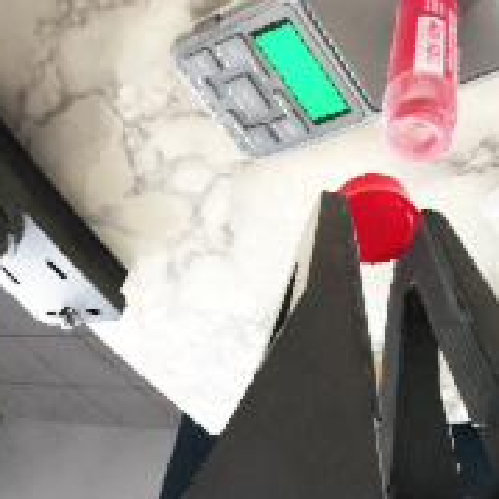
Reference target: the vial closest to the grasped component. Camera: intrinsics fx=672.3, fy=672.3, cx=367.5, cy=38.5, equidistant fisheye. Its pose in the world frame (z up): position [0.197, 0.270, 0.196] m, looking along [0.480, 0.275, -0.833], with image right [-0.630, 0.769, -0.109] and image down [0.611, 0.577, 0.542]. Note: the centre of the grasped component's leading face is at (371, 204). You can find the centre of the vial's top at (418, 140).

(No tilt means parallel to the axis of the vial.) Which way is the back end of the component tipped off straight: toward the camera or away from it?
The back end is tipped toward the camera.
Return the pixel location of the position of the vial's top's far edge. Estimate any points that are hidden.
(415, 164)
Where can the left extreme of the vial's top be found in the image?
(384, 136)
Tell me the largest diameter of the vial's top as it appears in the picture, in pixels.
67 px
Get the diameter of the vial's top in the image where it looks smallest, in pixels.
50 px
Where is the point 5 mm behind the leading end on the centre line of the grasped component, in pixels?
(373, 218)
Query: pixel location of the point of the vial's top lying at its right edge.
(451, 143)
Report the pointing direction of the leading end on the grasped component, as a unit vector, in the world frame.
[0.30, -0.01, -0.96]
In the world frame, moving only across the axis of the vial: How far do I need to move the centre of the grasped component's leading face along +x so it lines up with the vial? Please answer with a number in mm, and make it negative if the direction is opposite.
-3.9
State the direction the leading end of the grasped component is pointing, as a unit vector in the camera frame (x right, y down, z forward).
[-0.09, -0.34, 0.94]
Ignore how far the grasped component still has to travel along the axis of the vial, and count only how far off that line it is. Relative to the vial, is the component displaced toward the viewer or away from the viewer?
Toward the viewer
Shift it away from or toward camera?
Away
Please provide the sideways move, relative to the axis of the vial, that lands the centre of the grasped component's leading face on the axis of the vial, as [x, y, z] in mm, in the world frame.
[-3.9, 7.9, 0.0]
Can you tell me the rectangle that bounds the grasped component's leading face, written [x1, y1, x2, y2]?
[332, 171, 409, 235]
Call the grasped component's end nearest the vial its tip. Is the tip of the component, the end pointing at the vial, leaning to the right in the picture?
No
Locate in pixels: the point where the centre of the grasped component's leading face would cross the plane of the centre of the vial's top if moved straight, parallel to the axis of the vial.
(381, 131)
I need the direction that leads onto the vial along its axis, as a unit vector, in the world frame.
[0.00, 0.00, -1.00]
